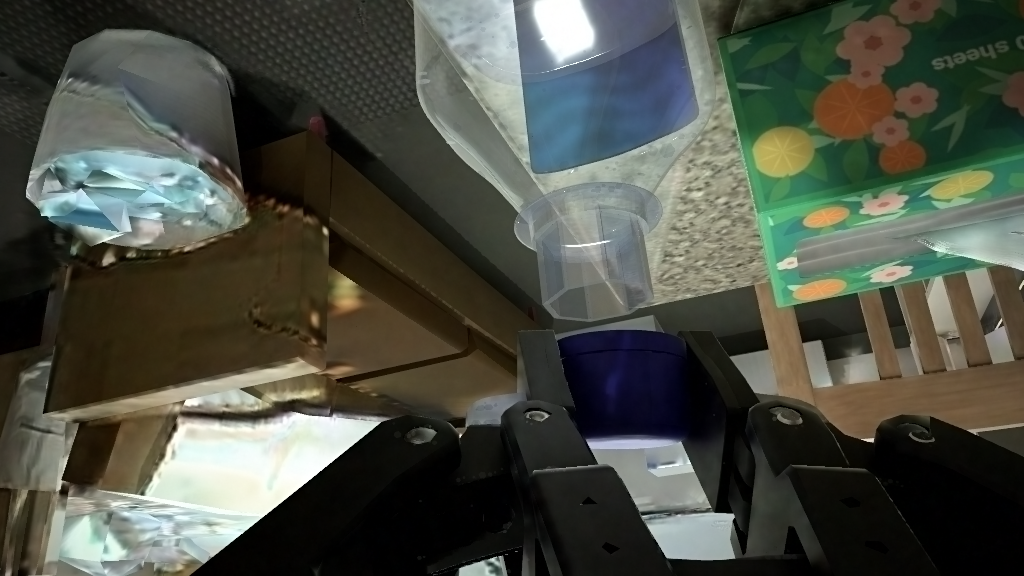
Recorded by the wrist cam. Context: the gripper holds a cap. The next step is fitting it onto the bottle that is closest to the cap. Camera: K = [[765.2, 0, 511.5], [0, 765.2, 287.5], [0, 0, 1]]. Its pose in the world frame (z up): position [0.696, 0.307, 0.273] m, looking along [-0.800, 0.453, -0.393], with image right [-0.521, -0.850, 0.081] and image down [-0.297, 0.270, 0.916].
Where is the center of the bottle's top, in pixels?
[598, 301]
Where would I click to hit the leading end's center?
[616, 346]
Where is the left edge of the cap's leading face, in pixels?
[549, 349]
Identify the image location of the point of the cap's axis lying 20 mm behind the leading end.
[620, 440]
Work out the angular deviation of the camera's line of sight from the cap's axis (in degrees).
77 degrees
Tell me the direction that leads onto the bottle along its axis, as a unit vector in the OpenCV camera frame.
[-0.08, -0.92, 0.39]
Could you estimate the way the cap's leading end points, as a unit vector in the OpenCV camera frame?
[0.00, -0.95, 0.31]
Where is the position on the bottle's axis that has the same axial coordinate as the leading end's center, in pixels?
[603, 337]
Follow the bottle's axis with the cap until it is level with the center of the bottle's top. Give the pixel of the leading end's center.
[611, 312]
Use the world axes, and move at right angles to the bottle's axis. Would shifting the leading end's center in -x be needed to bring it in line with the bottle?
No
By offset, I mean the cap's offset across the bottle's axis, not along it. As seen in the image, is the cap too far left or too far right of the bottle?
Too far right
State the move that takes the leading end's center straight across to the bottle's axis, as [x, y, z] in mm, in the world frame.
[7.8, -0.5, 0.0]
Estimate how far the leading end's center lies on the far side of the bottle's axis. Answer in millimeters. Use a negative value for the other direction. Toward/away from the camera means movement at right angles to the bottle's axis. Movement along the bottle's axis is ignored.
7.4
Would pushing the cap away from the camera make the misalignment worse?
Yes
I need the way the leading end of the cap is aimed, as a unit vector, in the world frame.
[0.04, -0.12, -0.99]
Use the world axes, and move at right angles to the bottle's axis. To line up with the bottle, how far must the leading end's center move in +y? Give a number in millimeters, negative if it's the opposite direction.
-0.5
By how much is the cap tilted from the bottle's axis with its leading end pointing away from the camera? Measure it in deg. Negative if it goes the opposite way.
-5
